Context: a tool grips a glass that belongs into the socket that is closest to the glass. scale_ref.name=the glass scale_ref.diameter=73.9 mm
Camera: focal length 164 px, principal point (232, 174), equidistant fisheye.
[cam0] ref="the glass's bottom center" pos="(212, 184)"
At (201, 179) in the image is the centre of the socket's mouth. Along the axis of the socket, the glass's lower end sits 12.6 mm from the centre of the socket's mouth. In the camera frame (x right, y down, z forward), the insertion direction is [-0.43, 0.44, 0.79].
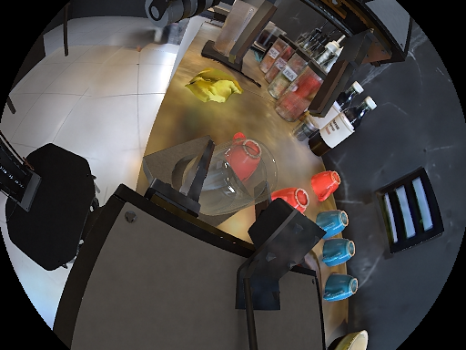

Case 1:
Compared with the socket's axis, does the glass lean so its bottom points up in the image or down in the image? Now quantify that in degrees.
13° up
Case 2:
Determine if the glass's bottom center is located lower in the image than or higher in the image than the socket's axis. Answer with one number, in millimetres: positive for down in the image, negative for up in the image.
+9.7
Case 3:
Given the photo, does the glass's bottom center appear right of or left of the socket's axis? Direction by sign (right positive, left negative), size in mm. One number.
+11.1
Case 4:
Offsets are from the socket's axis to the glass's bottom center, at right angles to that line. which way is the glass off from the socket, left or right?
right
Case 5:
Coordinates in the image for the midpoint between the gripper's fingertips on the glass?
(236, 168)
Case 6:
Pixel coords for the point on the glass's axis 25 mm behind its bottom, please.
(222, 180)
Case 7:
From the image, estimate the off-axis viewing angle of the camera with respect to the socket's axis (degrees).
30
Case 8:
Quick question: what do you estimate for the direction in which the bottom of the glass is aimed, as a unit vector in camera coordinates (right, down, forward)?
[-0.54, 0.21, 0.82]
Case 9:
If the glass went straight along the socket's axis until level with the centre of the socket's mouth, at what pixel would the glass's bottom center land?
(208, 188)
